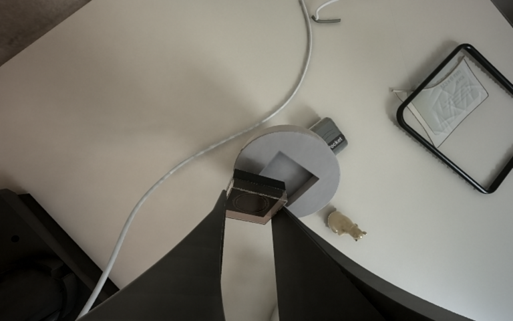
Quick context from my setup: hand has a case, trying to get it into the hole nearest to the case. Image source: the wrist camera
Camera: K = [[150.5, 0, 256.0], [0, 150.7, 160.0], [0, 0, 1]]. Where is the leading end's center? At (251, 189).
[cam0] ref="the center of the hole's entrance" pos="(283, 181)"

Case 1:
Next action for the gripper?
Swing the case's back end 8 degrees left and 15 degrees closer to the camera, pivoting on its leading end. Turn it 12 degrees clockwise, as seen from its back end. Shift the case 26.6 mm right and 4.8 mm closer to the camera. Then slide it straight in.
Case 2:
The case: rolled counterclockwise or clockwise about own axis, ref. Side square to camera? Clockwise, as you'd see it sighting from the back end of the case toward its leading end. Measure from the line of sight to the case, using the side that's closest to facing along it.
clockwise
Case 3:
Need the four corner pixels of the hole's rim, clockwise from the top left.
(279, 150), (320, 179), (287, 207), (250, 184)
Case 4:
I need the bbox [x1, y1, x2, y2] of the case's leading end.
[222, 167, 285, 206]
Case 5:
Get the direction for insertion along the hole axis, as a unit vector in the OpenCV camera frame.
[0.14, -0.45, 0.88]
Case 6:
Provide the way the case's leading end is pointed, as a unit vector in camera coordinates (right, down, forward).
[0.02, -0.68, 0.74]
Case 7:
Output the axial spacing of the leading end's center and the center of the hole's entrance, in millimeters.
11.2
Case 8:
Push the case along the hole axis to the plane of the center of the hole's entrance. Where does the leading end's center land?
(253, 182)
